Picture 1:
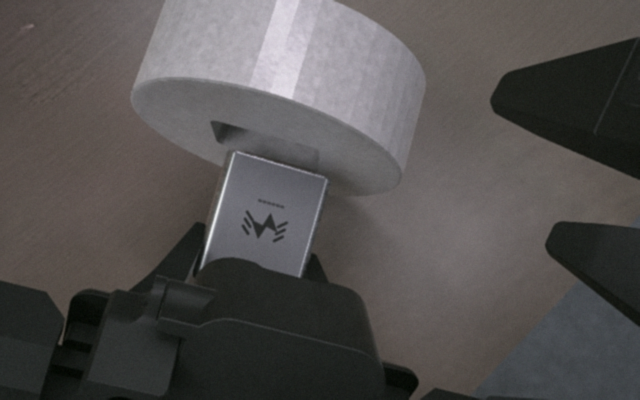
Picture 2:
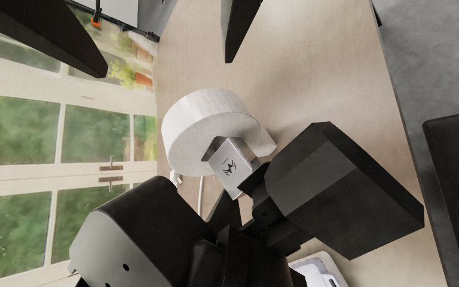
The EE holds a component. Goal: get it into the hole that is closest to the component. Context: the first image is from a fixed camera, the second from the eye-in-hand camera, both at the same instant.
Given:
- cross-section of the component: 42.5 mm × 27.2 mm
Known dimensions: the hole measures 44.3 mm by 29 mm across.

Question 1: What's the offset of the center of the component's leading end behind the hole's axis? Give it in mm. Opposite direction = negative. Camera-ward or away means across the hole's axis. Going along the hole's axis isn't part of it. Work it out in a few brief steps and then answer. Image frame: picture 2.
Picture 2: leading end at (224, 149), hole at (217, 149)
Picture 1: leading end at (278, 164), hole at (265, 146)
Let g be the gap along the axis, d the offset away from picture 2's camera, and s the offset to the right in picture 2
s ≈ 7.1 mm
In picture 2 it looks 2.5 mm out along the axis: 0.83 g + 0.55 d - 0.01 s = 2.5
In picture 1 it looks 7.1 mm across the axis (right is positive): -0.65 d + 0.76 s = 7.1
Solving: g = 4.8 mm, d = -2.6 mm
=> -2.6
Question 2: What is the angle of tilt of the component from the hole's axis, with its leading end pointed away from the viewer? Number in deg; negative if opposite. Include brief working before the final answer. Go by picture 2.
If it were straight, the component would be seen about 57° from end-on
It's seen about 67° from end-on
Its tail end leans 67 - 57 = 10° away from the viewer, so its leading end points toward the viewer
=> -10
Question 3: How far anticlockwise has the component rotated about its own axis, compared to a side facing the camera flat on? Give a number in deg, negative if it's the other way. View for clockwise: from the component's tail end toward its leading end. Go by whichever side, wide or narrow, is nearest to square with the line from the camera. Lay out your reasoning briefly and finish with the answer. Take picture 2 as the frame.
Across its leading end, its midline runs from (214, 161) to (236, 136)
Square to the camera, that would run from (209, 160) to (239, 138)
So it's rolled about 30° anticlockwise
=> 30
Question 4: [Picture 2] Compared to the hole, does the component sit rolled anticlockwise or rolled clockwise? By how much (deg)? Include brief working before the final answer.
Across its leading end, its midline runs from (214, 161) to (236, 136)
Matched to the hole, that would run from (216, 160) to (233, 136)
So it's rolled about 12° clockwise
=> 12 degrees clockwise
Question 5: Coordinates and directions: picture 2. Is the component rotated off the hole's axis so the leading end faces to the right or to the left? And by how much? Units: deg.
10 degrees left
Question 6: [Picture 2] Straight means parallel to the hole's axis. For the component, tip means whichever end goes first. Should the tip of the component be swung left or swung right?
It should be swung right.
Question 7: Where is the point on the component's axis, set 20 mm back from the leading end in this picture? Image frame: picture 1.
(265, 211)
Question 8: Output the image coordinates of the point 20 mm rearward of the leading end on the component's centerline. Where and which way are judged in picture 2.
(234, 163)
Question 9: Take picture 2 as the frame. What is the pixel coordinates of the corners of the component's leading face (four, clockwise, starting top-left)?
(228, 136), (242, 136), (221, 160), (206, 162)
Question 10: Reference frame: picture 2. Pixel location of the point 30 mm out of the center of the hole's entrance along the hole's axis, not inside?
(227, 171)
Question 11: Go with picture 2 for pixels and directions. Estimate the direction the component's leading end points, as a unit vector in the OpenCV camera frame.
[-0.55, -0.74, 0.39]
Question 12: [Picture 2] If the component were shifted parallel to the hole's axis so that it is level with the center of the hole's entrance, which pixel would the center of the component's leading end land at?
(223, 146)
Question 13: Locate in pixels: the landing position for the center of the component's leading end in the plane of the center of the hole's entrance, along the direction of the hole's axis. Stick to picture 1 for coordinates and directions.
(282, 153)
